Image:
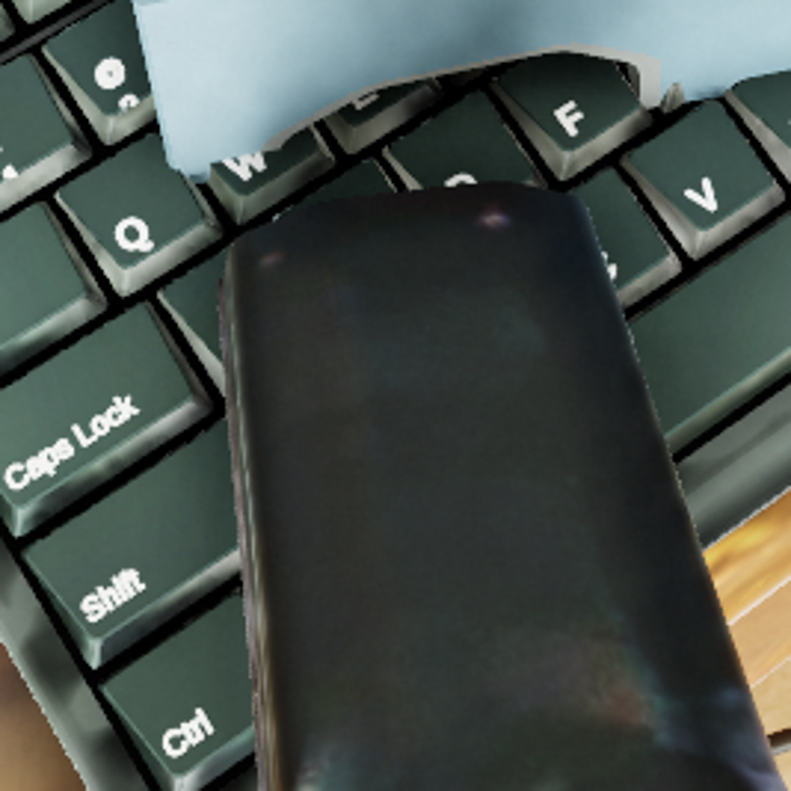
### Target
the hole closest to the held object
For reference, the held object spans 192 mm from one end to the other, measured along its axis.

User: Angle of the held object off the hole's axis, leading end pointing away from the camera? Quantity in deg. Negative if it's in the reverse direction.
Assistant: 6
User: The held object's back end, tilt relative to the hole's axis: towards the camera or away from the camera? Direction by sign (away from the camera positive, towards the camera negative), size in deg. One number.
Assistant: -6
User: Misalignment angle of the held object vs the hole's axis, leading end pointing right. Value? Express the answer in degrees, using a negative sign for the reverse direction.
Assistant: 5
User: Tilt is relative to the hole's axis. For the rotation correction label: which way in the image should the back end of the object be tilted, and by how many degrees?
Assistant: Right, 5°
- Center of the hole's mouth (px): (452, 121)
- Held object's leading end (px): (397, 219)
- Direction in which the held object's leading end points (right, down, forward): [-0.08, -0.59, 0.80]
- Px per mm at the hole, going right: 7.0
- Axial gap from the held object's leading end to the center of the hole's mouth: 16.0 mm
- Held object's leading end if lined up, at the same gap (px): (481, 198)
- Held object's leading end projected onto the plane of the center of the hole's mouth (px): (371, 141)
